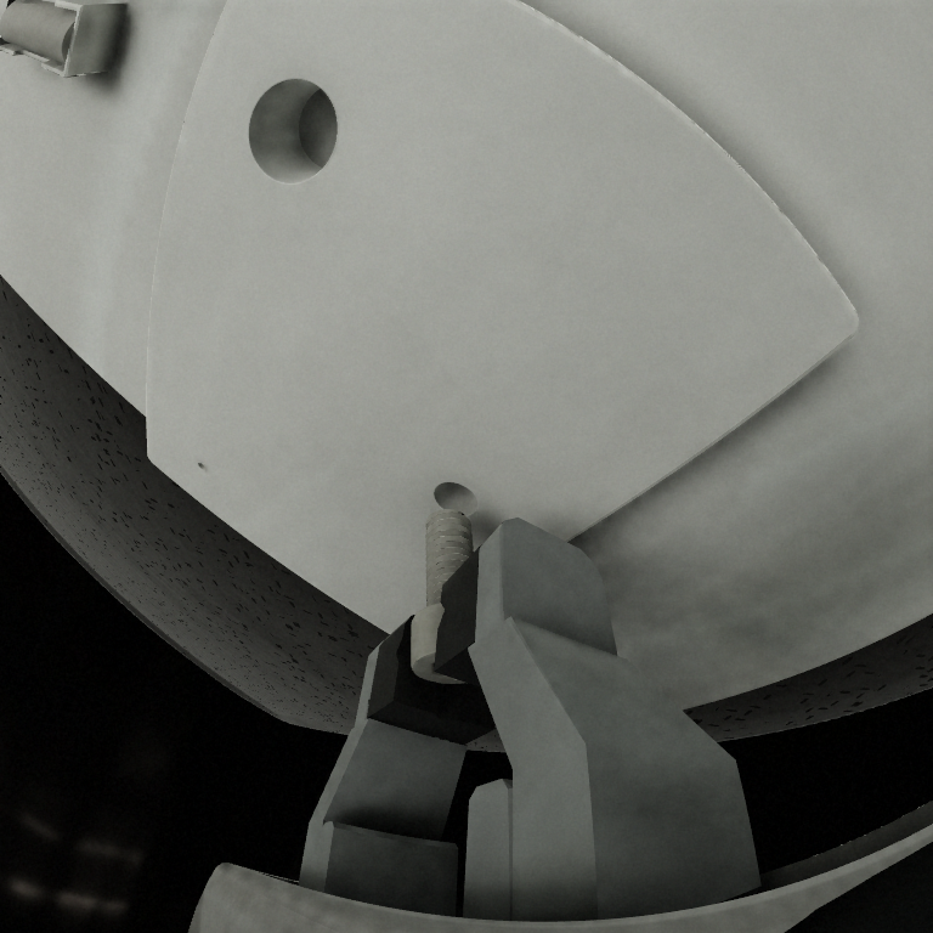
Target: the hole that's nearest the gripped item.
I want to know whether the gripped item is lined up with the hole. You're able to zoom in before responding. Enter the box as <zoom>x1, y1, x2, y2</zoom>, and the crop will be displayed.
<zoom>330, 390, 510, 570</zoom>
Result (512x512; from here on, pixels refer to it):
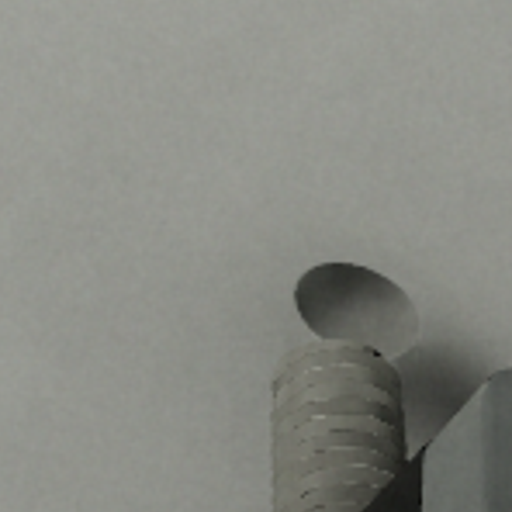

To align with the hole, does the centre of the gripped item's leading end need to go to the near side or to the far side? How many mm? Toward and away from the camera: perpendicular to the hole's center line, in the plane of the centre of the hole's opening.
Far side, 3 mm

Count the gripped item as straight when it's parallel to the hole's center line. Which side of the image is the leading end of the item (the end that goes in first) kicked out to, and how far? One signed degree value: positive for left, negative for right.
20.3°

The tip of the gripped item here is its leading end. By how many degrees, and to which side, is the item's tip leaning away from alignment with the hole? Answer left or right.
20.3 degrees, left

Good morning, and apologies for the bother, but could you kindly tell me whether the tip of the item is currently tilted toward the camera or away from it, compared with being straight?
Away

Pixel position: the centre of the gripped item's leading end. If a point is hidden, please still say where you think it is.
(335, 381)

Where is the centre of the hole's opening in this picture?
(356, 313)

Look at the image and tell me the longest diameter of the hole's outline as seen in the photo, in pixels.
128 px

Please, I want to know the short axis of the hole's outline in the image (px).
84 px

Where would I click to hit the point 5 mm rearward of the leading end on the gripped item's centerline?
(338, 442)

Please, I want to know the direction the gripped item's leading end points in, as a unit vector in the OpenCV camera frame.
[-0.06, -0.66, 0.75]

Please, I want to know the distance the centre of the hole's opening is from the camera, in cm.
9.2 cm

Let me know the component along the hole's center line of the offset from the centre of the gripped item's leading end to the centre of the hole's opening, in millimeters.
9 mm

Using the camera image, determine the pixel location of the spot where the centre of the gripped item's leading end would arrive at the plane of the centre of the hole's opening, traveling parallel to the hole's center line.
(379, 287)
